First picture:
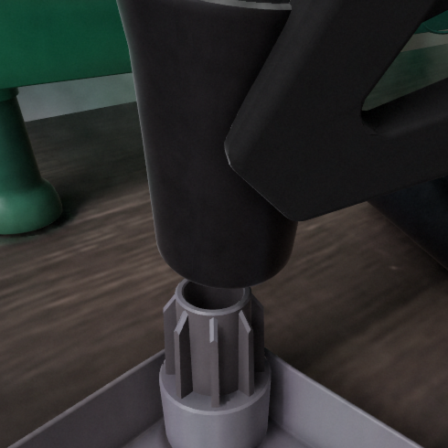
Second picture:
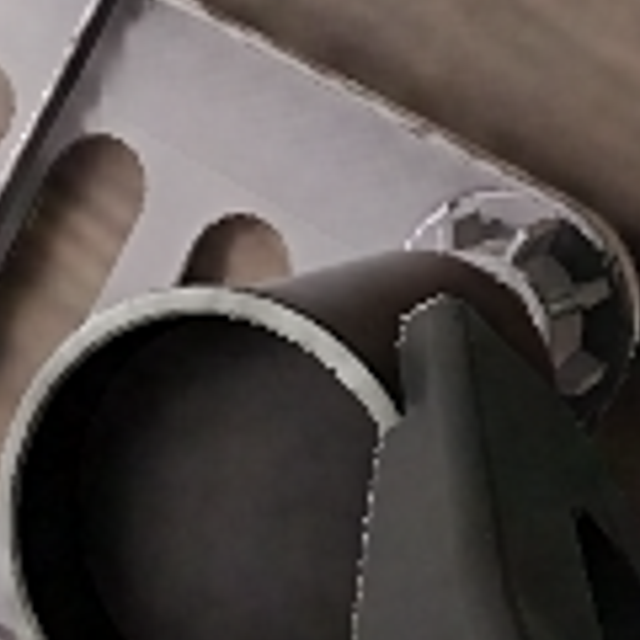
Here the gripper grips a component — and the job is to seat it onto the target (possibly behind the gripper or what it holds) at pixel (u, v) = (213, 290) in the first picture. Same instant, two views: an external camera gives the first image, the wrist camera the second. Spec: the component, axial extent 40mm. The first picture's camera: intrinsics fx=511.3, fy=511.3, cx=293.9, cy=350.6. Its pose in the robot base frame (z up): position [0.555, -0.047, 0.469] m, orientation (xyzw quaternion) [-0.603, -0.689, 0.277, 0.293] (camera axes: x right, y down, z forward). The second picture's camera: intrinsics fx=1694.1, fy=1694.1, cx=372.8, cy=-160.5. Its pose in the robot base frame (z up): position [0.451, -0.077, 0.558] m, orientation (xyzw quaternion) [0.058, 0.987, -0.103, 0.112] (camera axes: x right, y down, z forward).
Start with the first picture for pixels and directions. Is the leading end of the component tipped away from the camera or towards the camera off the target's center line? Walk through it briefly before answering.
If it were straight, the component would be seen about 59° from end-on
It's seen about 51° from end-on
Its tail end leans 59 - 51 = 8° towards the camera, so its leading end points away from the camera
Answer: Away
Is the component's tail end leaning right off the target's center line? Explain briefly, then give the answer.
Leading end at (225, 247)
30 mm back along its center line: (232, 58)
If it were straight, that would be at (220, 48)
The difference has a component of 11.2 px right
At about 7.83 px/mm, that's 11.2 / 7.83 = 1.4 mm
Its tail end leans asin(1.4 / 30) = 3° that way, so its leading end points left
Answer: Yes
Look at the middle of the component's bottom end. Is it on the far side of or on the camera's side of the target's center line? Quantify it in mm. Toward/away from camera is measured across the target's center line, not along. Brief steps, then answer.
Leading end at (225, 247), target at (213, 290)
Gap along the axis ≈ 10.9 mm
Pushed straight on, it lands at (226, 298)
Its miss has a component of 8.7 px towards the camera
Scale that way ≈ 3.2 px/mm
Offset = 8.7 / 3.2 = 2.7 mm
Answer: Camera's side, 2.7 mm
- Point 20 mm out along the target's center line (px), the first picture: (208, 189)
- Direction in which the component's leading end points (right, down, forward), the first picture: [-0.13, 0.64, 0.76]
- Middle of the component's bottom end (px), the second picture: (423, 392)
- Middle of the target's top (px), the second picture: (470, 338)
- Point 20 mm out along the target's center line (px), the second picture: (421, 363)
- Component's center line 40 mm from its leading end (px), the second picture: (205, 539)
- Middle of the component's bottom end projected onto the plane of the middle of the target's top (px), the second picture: (449, 377)
